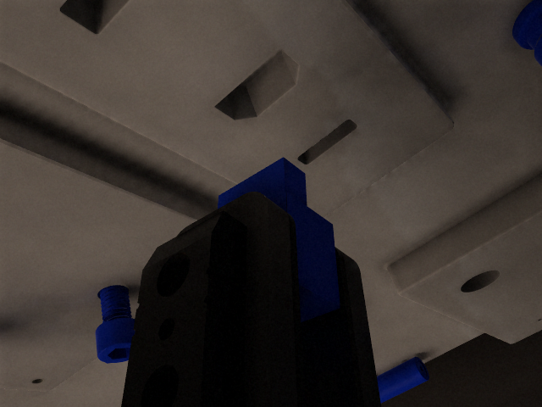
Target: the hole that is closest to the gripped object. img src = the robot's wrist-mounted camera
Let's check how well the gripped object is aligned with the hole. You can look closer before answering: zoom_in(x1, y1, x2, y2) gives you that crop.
zoom_in(170, 0, 450, 280)
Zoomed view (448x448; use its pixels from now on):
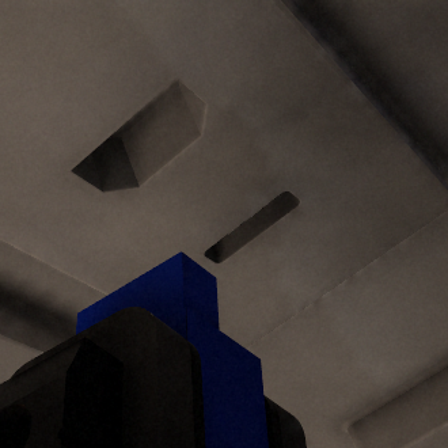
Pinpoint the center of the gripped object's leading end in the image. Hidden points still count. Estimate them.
(151, 300)
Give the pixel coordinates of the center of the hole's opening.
(146, 145)
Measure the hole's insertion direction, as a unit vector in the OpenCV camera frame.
[-0.27, -0.78, 0.57]
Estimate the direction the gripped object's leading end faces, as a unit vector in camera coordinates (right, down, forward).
[0.00, -0.80, 0.60]
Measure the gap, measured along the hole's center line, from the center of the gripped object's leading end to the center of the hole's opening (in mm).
23.8 mm
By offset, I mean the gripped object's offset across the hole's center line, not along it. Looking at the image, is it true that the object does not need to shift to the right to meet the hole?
No
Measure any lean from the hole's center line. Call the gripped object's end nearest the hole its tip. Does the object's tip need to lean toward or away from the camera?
It needs to lean toward the camera.
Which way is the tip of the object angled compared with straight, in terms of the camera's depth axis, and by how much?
Away from the camera, 4°
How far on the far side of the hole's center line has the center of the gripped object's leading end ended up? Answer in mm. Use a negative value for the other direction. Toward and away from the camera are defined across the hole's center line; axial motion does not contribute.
+0.5
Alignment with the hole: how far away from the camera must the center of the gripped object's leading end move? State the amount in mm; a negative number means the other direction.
-0.5
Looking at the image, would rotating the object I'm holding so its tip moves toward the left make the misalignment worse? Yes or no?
No
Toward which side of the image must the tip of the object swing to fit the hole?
Left
